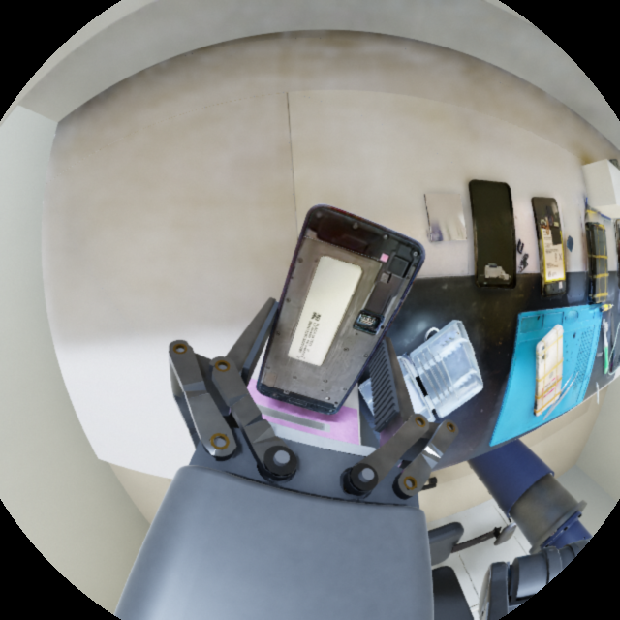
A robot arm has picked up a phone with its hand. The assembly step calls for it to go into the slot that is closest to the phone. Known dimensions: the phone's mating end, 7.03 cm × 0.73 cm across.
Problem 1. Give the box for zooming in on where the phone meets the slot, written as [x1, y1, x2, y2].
[190, 150, 490, 450]
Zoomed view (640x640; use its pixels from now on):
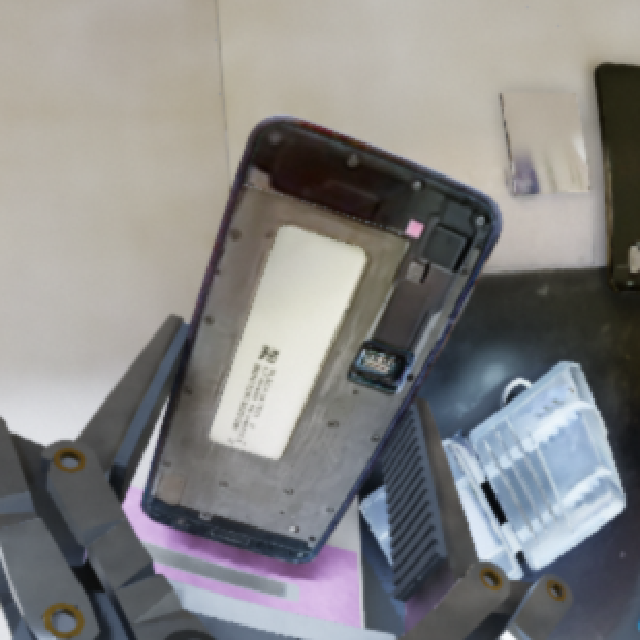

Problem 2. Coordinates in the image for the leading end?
[225, 538]

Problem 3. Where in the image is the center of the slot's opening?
[207, 569]

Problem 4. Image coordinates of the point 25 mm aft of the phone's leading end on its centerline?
[244, 497]

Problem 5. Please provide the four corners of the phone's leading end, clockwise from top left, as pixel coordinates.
[151, 507], [300, 552], [299, 566], [146, 520]

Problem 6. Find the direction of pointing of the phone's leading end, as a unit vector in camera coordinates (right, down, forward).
[-0.31, 0.83, 0.47]

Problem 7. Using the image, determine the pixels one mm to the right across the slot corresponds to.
2.4

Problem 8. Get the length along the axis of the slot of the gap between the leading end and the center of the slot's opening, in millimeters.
25

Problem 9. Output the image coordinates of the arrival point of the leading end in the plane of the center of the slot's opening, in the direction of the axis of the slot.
[208, 573]

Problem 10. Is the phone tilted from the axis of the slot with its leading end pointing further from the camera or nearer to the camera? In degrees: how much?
1 degree further

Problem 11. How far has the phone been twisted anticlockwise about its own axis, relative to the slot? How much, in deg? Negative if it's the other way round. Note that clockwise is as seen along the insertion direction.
-1
